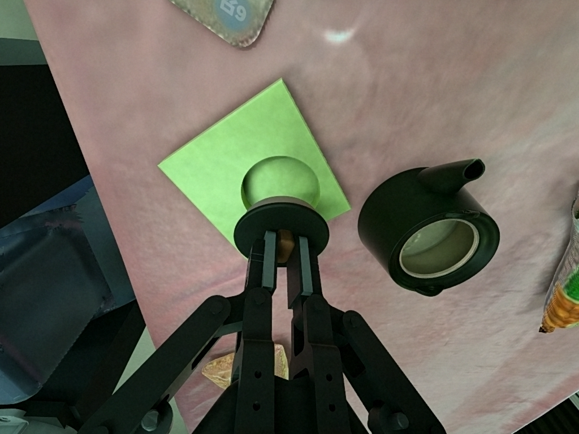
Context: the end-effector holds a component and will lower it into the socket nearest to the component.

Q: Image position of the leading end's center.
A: (281, 224)
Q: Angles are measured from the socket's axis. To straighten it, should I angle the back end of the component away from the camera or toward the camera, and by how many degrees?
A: Toward the camera, 12 degrees
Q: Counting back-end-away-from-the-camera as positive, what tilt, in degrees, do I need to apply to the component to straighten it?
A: -12 degrees
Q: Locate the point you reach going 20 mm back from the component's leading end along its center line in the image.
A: (282, 248)
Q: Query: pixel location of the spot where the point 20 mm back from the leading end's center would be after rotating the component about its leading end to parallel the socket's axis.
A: (282, 243)
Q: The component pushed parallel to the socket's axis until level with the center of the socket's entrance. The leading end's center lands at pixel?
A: (281, 199)
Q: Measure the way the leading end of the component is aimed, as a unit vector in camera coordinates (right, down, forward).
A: [-0.03, -0.70, 0.72]
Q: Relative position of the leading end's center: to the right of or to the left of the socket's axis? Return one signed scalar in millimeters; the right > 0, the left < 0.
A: 0
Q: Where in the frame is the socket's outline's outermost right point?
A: (320, 193)
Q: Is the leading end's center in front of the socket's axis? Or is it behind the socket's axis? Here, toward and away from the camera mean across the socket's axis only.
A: Behind
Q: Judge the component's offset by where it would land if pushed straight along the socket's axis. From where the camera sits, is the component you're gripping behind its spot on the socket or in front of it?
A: Behind
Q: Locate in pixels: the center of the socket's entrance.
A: (280, 194)
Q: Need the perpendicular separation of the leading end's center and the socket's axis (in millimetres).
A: 5 mm
